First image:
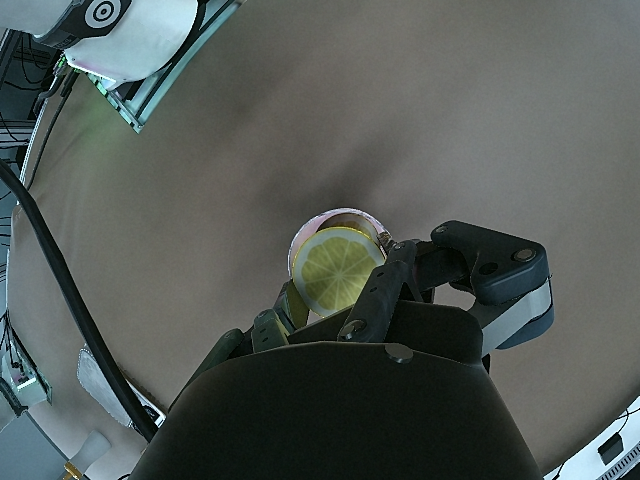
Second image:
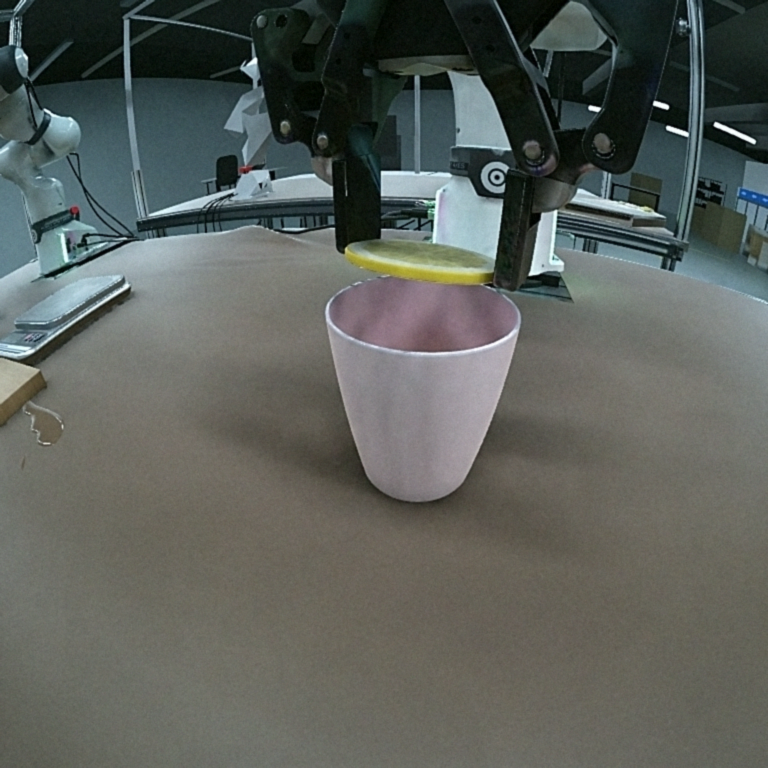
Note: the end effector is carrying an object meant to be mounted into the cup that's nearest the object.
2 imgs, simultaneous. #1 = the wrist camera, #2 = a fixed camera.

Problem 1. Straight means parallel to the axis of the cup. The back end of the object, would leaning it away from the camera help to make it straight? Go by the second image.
No
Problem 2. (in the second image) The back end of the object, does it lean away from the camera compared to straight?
Yes
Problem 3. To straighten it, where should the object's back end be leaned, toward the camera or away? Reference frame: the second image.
It should be leaned toward the camera.
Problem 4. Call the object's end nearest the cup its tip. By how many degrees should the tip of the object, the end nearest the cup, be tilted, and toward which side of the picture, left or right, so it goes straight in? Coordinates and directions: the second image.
5° to the right
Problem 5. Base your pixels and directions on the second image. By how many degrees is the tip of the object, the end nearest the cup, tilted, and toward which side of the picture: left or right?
5° to the left
